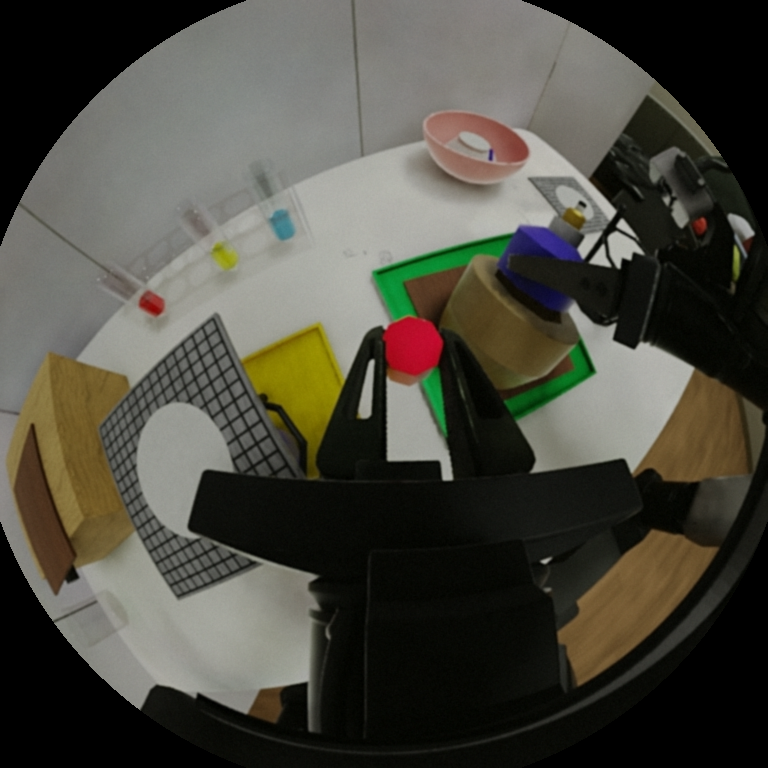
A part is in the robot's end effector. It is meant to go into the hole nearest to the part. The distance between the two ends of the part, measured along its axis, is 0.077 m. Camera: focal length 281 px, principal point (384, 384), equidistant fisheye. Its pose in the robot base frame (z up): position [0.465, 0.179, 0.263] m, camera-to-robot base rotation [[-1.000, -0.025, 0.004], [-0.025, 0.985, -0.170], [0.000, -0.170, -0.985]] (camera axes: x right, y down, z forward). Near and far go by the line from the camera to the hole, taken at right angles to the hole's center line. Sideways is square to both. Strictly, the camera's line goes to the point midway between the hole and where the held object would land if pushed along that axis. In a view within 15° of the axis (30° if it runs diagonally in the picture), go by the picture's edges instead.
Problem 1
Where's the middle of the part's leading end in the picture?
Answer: (533, 283)
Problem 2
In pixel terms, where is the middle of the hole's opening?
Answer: (530, 294)
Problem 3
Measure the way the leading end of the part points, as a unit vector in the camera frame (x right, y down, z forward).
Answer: [-0.28, 0.61, 0.74]
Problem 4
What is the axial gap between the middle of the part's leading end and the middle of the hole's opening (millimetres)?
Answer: 10.6 mm
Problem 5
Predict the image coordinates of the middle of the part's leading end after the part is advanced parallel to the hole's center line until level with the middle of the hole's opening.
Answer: (525, 293)
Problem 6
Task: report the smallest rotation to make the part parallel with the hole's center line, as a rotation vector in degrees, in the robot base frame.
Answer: [-1, -1, -1]
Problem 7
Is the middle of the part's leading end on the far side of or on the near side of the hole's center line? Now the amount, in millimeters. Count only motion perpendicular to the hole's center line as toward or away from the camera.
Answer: Can't tell exactly from this view: somewhere between 16.0 mm to the near side and 3.0 mm to the near side. A closer look or another angle would help.
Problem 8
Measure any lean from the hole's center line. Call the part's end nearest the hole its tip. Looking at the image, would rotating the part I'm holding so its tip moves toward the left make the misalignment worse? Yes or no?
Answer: No
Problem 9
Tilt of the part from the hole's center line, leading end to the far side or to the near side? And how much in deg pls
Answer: Near side, 0.2 degrees
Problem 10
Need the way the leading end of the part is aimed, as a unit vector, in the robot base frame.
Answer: [0.27, 0.48, -0.84]
